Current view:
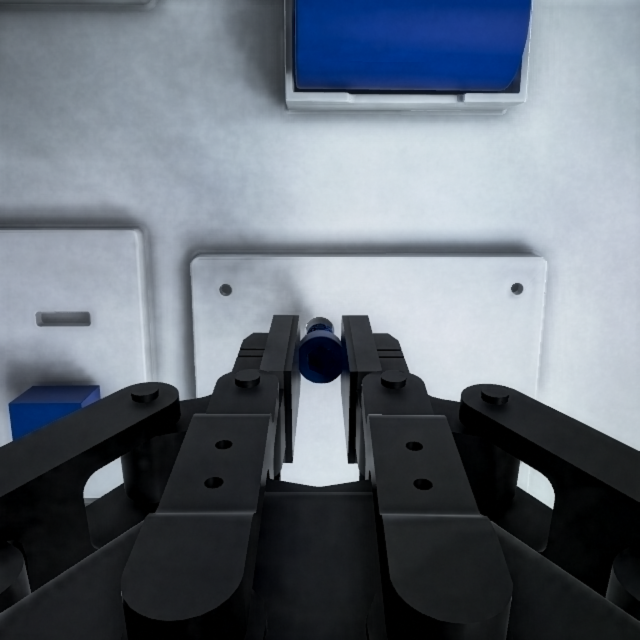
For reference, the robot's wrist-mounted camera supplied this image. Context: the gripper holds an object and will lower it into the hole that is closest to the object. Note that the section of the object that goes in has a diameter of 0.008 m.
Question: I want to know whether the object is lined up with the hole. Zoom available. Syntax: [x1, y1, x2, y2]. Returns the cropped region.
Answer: [270, 280, 370, 380]
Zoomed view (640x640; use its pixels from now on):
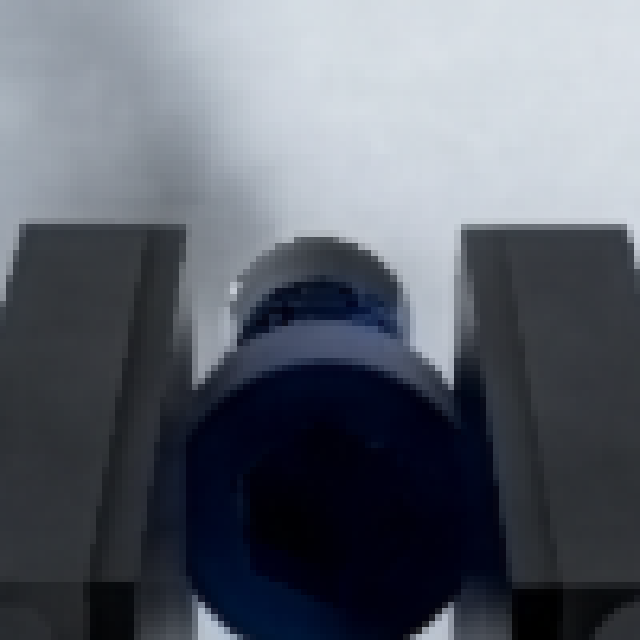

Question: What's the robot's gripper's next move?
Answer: It's lined up and straight, so push it straight in.

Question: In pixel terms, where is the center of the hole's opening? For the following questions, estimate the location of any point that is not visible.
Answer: (317, 327)

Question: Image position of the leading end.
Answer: (319, 361)

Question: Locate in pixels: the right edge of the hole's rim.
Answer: (408, 327)

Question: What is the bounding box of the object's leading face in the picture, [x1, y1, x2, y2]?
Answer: [232, 276, 406, 446]

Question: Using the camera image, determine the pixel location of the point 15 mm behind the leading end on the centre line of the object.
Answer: (322, 436)

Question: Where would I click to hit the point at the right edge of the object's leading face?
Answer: (406, 361)

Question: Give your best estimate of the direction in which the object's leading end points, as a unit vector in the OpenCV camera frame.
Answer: [-0.01, -0.19, 0.98]

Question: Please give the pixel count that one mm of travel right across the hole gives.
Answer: 20.4

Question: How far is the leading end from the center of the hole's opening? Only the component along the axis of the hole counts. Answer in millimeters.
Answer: Can't tell exactly from nearly end-on: probably 0 to 19 mm. A side view would help.

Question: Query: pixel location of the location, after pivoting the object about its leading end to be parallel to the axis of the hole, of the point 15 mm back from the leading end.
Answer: (327, 446)

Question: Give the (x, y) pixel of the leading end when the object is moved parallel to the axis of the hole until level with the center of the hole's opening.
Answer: (315, 319)

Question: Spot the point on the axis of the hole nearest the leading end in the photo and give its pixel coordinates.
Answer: (321, 370)

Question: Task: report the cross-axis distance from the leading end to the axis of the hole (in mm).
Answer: 0

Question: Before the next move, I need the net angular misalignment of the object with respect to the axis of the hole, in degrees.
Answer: 2
